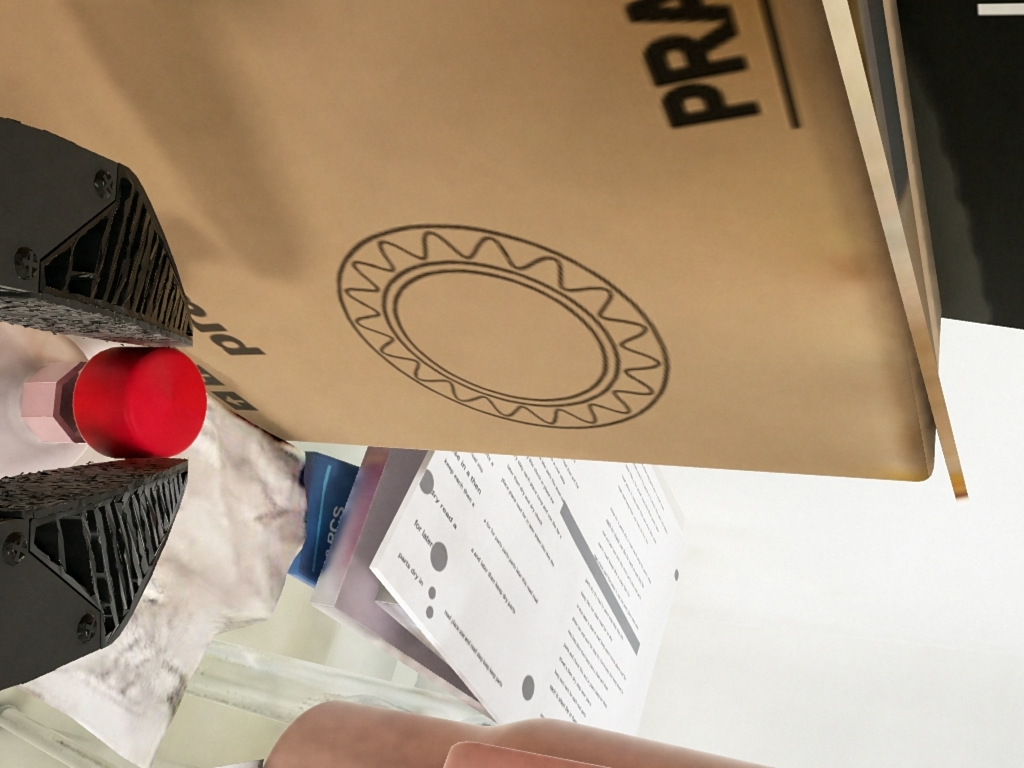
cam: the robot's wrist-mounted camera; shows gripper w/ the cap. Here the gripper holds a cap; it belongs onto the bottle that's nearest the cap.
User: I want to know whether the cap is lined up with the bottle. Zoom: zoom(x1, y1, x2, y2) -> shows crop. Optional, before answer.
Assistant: zoom(0, 320, 200, 520)
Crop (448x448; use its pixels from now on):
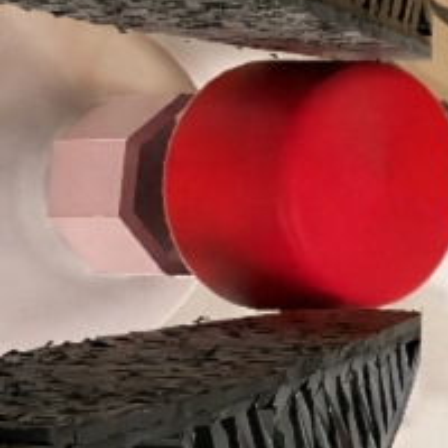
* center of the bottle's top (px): (209, 185)
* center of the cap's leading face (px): (258, 185)
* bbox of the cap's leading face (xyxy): [153, 60, 352, 309]
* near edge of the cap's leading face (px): (153, 184)
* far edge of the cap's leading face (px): (352, 185)
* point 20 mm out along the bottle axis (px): (342, 186)

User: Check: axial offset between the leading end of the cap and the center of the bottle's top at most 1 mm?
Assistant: no
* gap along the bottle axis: 7.3 mm
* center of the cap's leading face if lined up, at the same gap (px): (256, 185)
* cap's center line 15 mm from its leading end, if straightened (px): (361, 185)
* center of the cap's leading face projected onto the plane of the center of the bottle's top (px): (211, 184)

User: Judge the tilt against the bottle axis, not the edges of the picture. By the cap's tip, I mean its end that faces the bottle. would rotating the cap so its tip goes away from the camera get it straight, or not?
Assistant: yes
